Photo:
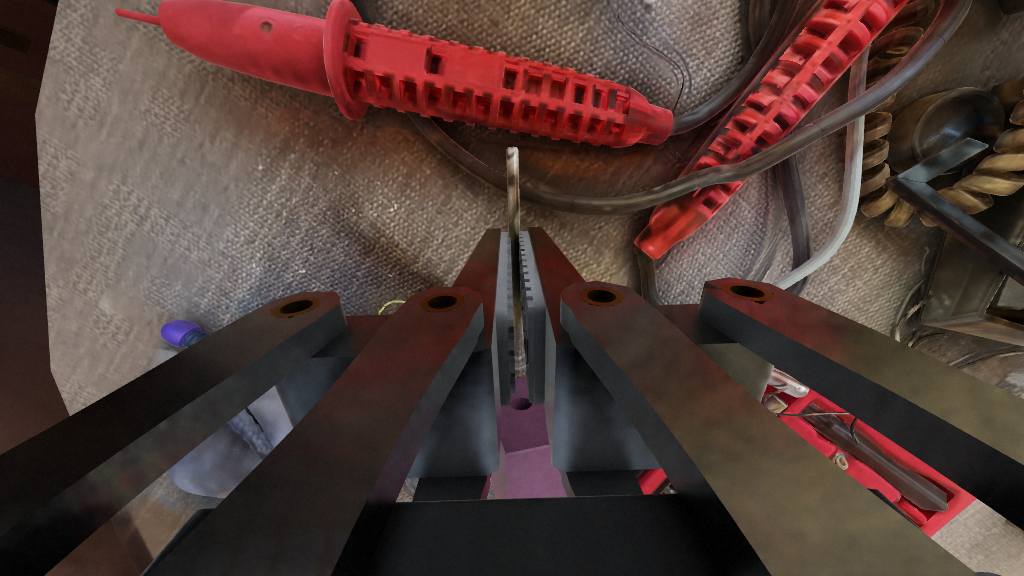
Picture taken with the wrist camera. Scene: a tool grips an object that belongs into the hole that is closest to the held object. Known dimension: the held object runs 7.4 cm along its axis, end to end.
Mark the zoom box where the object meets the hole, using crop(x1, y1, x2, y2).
crop(370, 220, 610, 460)
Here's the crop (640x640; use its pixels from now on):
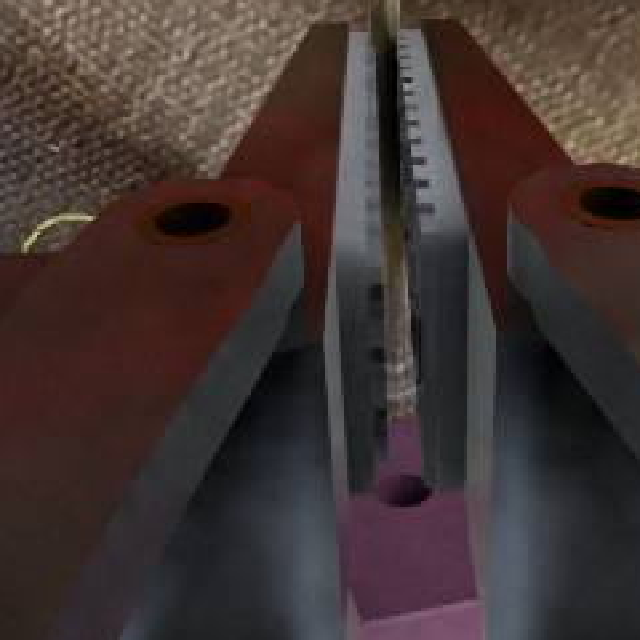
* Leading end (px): [395, 392]
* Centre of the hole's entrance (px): [402, 490]
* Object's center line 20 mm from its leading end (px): [391, 253]
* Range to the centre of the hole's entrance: 13.5 cm
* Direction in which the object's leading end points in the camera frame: [0.03, 0.96, 0.26]
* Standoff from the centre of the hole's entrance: 20.4 mm
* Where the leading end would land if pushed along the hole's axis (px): [399, 524]
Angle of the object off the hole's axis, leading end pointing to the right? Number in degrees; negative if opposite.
0
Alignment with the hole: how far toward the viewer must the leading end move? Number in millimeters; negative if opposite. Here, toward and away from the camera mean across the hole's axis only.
-8.2
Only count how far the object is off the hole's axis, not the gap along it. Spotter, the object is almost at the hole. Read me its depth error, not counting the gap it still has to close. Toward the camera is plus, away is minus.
+8.2 mm
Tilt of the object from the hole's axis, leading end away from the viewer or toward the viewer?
Away
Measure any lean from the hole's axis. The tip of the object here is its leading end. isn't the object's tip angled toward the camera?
no
